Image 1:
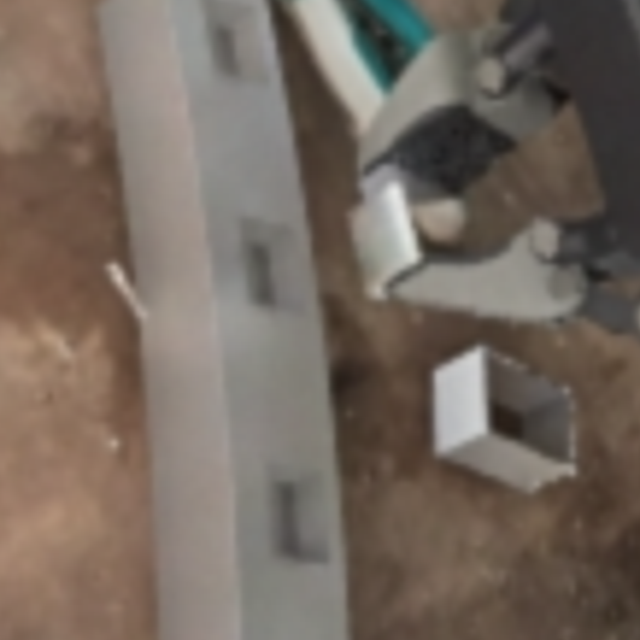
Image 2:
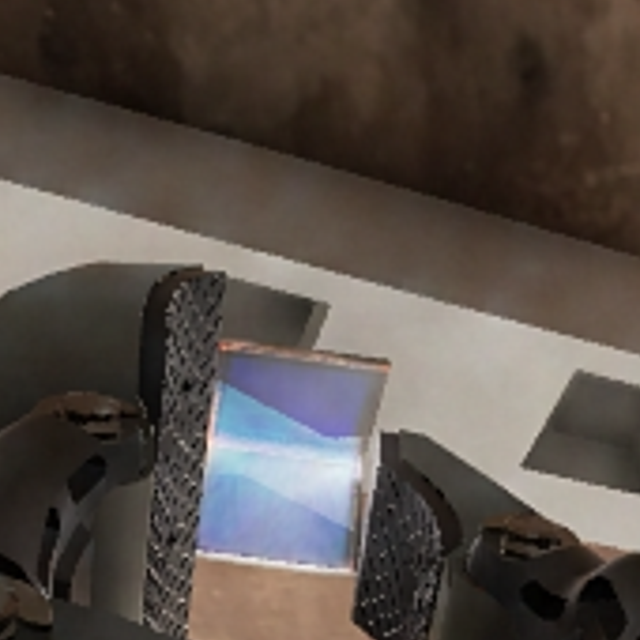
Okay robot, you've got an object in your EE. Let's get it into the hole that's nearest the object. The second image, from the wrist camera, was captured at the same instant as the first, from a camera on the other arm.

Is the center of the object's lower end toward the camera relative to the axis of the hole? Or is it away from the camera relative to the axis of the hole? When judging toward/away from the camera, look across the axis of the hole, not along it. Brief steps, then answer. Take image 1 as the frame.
Image 1: leading end at (382, 254), hole at (272, 264)
Image 2: leading end at (293, 403), hole at (234, 339)
Let g be the gap along the axis, d the offset away from image 1's camera, and s the offset downward in image 1
s ≈ 11.9 mm
In image 1 it looks 27.6 mm out along the axis: 0.77 g + 0.64 d - 0.01 s = 27.6
In image 2 it looks 7.1 mm out along the axis: 0.62 g - 0.75 d - 0.24 s = 7.1
Solving: g = 27.9 mm, d = 9.8 mm
=> Away
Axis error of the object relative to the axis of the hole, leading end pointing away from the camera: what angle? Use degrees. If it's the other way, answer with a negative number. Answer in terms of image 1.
+4
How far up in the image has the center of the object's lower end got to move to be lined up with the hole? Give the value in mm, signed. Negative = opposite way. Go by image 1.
+11.9
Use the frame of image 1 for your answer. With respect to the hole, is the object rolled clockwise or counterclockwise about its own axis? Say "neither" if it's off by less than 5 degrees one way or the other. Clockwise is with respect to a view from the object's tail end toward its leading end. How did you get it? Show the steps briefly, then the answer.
Across its leading end, its midline runs from (371, 213) to (392, 295)
Matched to the hole, that would run from (375, 214) to (388, 295)
So it's rolled about 8° counterclockwise
=> Counterclockwise
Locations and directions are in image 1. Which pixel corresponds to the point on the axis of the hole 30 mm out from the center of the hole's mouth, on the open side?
(347, 218)
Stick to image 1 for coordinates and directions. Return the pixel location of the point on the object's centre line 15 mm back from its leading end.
(419, 230)
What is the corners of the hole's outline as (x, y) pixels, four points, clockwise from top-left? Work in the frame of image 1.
(237, 214), (294, 227), (306, 315), (249, 303)
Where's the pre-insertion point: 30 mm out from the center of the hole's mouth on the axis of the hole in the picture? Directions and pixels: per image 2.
(216, 477)
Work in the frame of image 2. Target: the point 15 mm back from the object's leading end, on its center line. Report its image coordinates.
(287, 492)
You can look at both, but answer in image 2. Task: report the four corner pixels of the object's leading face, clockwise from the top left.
(219, 335), (390, 359), (360, 465), (203, 443)
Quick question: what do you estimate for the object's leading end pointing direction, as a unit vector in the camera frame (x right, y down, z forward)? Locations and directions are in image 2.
[0.06, -0.58, 0.81]
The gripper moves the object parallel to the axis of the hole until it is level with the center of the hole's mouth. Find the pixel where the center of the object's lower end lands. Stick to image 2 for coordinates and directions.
(300, 278)
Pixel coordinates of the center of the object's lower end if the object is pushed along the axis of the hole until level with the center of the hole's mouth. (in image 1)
(311, 295)
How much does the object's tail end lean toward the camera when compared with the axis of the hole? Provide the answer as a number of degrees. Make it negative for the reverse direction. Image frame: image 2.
-4
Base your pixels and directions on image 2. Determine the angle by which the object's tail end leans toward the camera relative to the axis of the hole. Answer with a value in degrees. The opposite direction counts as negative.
-4
